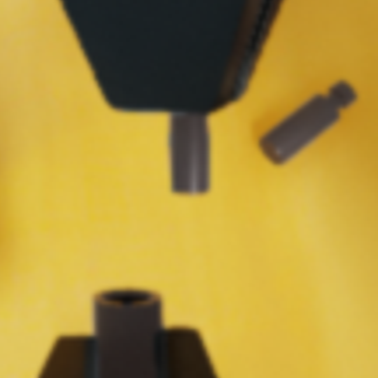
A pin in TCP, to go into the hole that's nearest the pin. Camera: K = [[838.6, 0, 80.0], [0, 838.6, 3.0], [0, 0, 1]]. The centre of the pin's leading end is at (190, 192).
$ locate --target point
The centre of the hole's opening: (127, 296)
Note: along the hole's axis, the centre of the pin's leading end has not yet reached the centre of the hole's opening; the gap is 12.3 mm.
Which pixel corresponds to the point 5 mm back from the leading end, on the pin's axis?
(189, 151)

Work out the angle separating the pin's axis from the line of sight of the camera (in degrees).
83°

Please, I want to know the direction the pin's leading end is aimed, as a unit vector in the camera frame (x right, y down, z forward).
[0.02, 0.99, -0.11]

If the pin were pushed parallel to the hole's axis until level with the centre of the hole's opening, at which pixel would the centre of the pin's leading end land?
(193, 294)

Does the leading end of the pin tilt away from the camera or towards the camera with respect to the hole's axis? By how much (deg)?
0°

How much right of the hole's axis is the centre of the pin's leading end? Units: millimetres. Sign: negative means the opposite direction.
8

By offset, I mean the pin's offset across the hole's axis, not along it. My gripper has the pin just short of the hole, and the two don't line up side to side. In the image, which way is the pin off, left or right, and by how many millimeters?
Right, 8 mm

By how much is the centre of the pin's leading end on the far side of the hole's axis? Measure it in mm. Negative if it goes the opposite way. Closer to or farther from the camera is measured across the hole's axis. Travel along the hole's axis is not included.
1

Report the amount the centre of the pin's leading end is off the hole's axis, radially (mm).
8 mm
